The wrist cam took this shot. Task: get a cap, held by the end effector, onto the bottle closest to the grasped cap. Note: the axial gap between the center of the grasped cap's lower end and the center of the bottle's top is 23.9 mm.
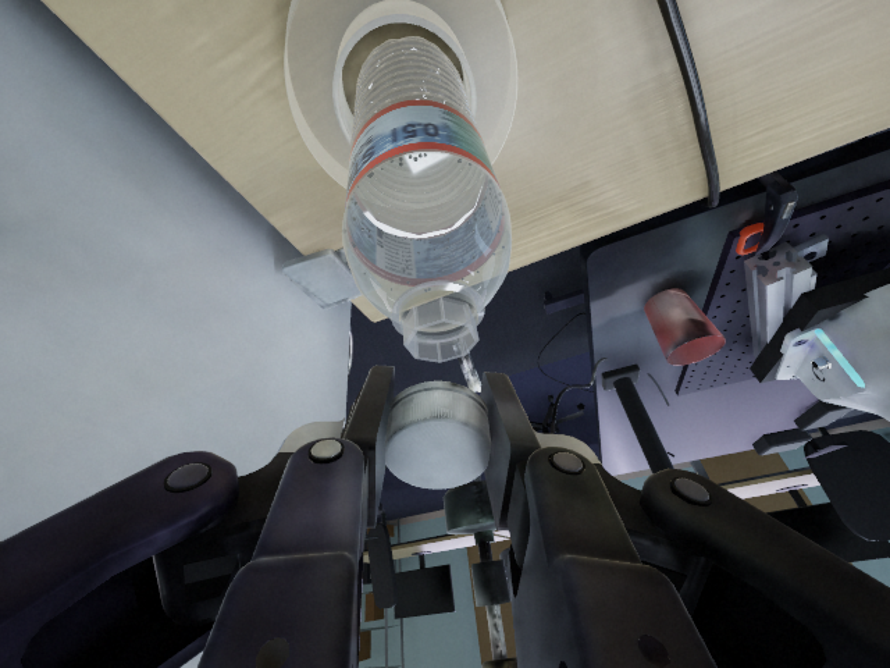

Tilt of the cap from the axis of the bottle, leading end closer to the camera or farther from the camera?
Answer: Farther
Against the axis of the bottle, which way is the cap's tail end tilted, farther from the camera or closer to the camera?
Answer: Closer
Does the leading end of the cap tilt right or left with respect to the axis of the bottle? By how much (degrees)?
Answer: Right, 4 degrees
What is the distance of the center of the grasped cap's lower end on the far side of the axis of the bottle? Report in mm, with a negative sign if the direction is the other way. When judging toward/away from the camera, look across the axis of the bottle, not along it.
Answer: 2.8
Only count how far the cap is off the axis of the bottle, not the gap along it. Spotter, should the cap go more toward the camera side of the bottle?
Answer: Yes
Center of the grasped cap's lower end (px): [437, 420]
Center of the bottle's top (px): [441, 342]
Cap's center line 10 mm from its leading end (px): [437, 450]
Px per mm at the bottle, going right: 3.2
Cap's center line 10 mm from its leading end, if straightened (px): [441, 457]
